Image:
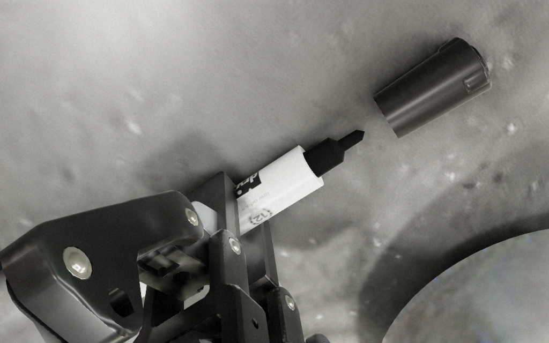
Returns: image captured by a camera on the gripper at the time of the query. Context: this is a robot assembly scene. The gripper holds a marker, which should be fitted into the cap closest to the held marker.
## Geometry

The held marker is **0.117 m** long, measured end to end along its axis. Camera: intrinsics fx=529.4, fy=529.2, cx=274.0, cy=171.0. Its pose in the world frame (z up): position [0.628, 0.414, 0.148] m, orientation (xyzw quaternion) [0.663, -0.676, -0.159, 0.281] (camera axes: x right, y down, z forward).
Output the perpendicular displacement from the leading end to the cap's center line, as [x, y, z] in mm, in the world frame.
[0.9, 0.6, 1.2]
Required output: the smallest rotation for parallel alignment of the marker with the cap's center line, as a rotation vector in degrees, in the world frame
[0, 0, 0]
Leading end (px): (364, 131)
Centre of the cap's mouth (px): (385, 118)
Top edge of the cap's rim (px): (376, 104)
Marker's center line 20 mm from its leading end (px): (313, 163)
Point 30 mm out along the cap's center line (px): (307, 166)
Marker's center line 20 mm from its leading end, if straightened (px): (313, 163)
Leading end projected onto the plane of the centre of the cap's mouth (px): (385, 118)
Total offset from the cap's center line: 2 mm
